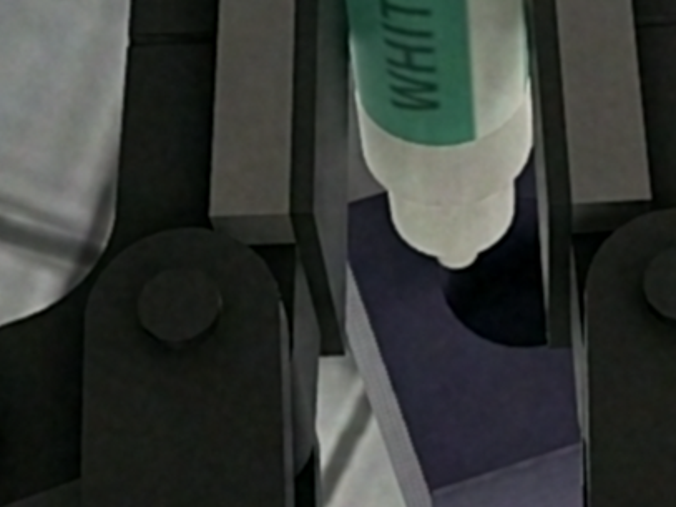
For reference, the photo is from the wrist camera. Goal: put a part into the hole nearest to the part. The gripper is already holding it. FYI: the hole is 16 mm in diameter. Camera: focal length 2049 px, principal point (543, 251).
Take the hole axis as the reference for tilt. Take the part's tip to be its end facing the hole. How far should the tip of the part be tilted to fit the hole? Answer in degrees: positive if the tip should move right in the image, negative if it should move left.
-2°
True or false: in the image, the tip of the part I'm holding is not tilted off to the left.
True
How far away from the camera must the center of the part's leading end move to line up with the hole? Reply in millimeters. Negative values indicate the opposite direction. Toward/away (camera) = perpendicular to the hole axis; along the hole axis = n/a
0
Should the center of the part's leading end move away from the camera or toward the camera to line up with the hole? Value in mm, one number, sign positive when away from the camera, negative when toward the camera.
0
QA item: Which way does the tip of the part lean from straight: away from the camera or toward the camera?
The tip leans 8° toward the camera.
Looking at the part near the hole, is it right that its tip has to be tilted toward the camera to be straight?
No
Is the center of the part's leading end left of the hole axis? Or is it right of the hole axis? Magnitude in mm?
left, 6 mm
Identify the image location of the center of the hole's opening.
(522, 271)
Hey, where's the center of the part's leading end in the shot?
(457, 262)
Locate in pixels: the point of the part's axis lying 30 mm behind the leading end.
(440, 58)
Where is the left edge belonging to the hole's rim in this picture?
(438, 271)
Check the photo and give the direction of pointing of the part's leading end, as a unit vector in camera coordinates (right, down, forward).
[0.01, 0.57, 0.82]
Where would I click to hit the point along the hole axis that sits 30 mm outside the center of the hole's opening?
(528, 112)
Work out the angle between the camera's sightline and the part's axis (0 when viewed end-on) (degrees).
34 deg
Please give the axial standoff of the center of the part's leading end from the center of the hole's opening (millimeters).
2 mm
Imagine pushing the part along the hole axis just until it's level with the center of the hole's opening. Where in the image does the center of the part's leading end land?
(457, 271)
